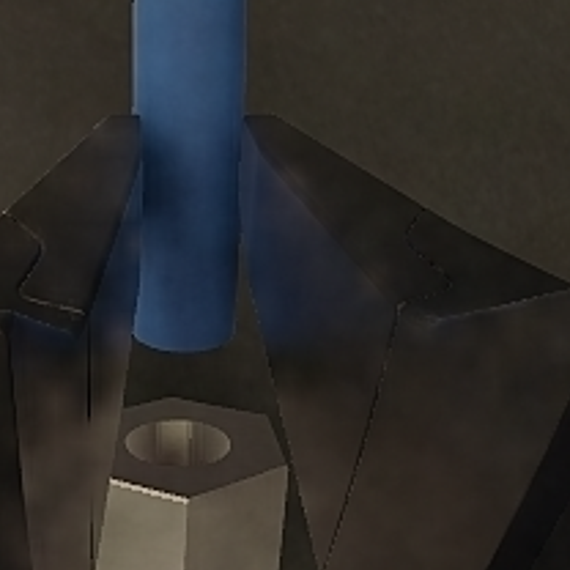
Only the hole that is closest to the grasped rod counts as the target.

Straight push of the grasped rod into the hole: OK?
No. Swing the grasped rod's tail end 6.2° farther from the camera, pivoting on its leading end. Move the grasped rod 9.2 mm farther from the camera. Then guide it straight in.
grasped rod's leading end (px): (183, 335)
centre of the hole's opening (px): (178, 442)
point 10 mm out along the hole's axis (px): (180, 386)
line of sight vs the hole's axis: 62.4°
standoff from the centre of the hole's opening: 22.0 mm
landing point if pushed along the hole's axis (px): (178, 469)
